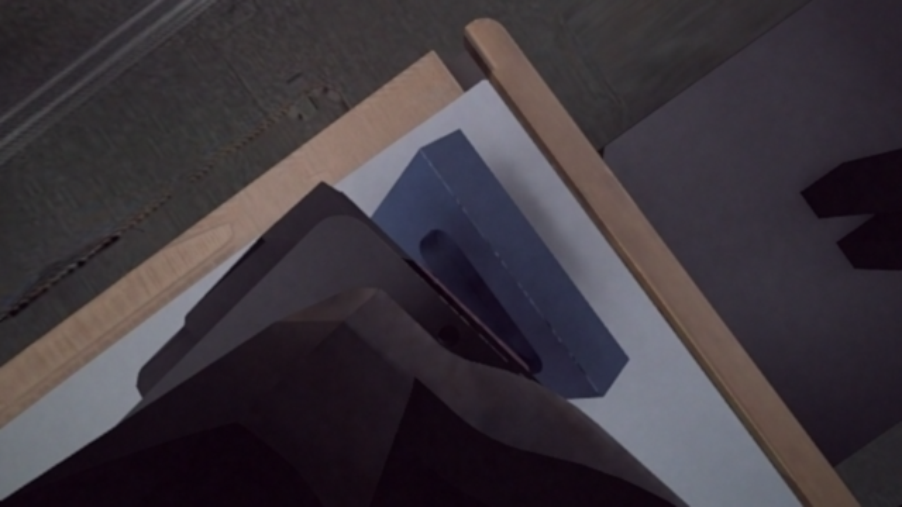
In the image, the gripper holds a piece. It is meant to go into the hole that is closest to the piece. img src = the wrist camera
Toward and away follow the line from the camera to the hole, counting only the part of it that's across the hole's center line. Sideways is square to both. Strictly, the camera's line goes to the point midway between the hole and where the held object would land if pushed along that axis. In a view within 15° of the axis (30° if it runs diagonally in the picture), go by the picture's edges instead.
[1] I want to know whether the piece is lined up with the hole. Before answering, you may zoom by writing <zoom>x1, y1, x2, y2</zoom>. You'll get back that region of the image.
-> <zoom>340, 170, 580, 410</zoom>
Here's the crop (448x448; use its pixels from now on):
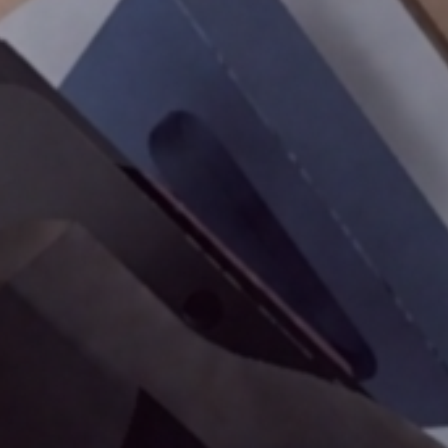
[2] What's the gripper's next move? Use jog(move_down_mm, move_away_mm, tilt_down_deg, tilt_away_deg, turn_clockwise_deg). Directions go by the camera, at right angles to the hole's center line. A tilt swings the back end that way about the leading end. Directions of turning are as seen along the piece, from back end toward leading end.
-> jog(-0.3, 0.0, -10, -7, 2)
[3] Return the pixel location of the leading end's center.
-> [234, 272]
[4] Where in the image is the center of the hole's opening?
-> [257, 251]
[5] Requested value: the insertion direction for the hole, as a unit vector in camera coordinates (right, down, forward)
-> [0.67, -0.49, 0.56]
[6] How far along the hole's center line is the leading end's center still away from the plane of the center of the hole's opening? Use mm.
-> 8.5 mm
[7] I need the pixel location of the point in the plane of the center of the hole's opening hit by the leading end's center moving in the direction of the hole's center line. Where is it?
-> [257, 252]
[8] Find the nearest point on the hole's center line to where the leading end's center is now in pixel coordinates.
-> [234, 271]
